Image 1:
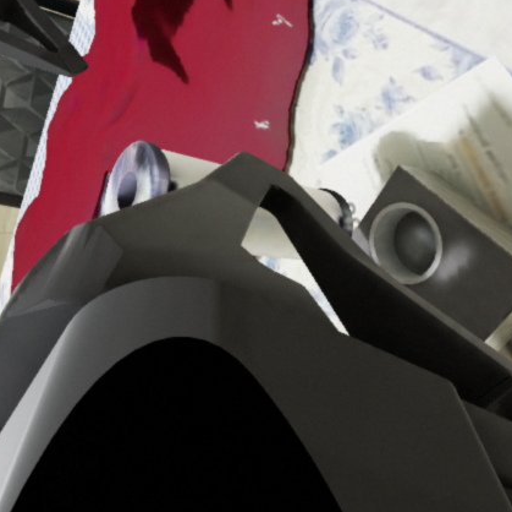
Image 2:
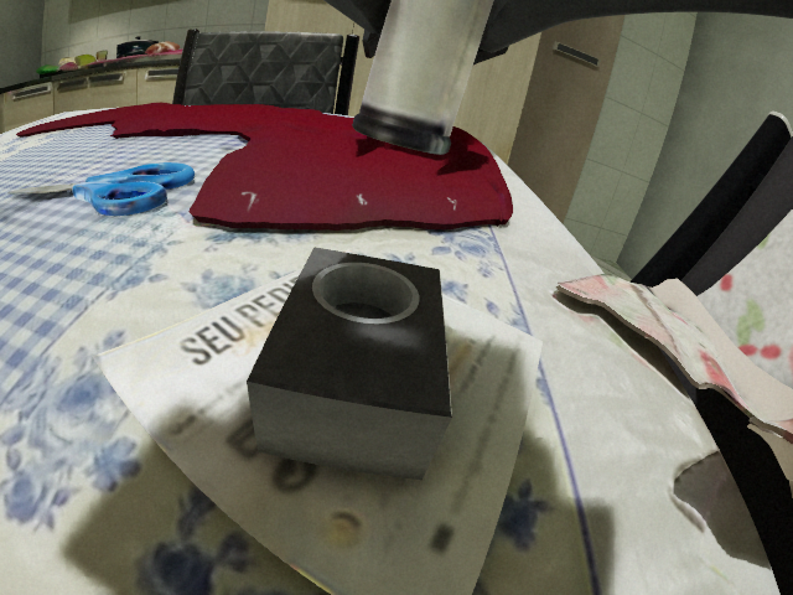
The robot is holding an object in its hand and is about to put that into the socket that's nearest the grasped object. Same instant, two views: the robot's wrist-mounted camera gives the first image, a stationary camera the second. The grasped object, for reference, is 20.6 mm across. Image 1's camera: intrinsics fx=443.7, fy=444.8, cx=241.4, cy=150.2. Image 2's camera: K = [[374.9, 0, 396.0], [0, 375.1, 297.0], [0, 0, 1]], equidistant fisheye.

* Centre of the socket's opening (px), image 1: (403, 242)
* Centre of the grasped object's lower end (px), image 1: (323, 226)
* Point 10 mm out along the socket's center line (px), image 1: (384, 242)
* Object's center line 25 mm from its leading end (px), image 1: (256, 214)
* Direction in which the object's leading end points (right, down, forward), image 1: [0.76, 0.22, 0.61]
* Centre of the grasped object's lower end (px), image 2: (400, 139)
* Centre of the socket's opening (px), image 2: (366, 289)
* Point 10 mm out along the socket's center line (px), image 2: (372, 251)
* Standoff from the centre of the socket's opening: 34 mm
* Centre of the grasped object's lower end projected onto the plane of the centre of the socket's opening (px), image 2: (374, 279)
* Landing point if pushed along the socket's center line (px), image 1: (394, 228)

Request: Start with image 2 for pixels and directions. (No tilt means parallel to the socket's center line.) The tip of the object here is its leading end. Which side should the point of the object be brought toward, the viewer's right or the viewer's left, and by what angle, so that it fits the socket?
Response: The viewer's right, 5.2°

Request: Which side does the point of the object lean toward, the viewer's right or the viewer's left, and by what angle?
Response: The viewer's left, 5.2°

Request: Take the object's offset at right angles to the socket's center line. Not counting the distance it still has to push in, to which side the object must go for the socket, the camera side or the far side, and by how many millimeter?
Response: To the camera side, 5 mm.

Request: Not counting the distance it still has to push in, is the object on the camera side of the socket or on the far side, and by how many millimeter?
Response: On the far side, 5 mm.

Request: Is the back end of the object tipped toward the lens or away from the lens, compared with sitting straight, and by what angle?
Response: Away from the lens, 2.5°

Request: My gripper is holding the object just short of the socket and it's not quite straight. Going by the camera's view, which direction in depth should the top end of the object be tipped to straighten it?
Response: Toward the camera

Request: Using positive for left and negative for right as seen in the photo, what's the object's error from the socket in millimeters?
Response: -2 mm

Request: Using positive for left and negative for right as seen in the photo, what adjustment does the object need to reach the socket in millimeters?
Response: +2 mm

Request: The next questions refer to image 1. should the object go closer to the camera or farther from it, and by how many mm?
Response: closer to the camera, 3 mm

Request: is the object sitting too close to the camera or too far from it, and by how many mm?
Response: too far from the camera, 3 mm
